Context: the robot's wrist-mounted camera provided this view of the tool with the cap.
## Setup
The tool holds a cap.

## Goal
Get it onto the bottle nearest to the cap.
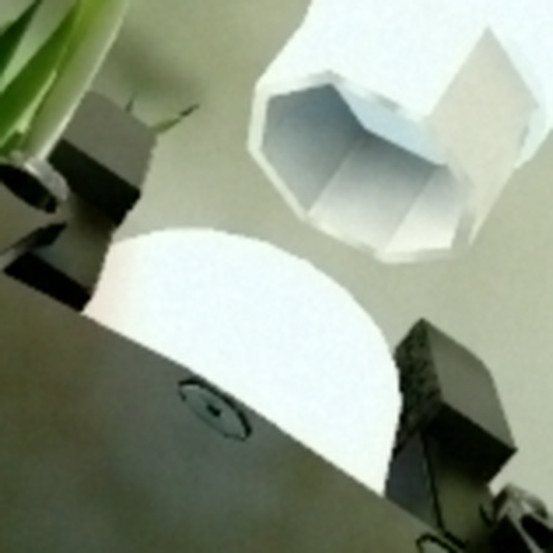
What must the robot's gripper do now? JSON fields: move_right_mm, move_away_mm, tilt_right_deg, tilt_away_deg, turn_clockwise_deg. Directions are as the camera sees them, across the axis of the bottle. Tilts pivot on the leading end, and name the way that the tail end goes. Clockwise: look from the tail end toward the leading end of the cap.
{"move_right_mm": 0.1, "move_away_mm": 0.0, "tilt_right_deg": -9, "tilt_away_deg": 21, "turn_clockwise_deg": 0}
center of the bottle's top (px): [359, 172]
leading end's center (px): [219, 378]
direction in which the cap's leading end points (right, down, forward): [0.24, -0.51, 0.83]
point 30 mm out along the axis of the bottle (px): [191, 423]
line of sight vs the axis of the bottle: 54°
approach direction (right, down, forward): [0.50, -0.65, 0.57]
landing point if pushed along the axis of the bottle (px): [358, 171]
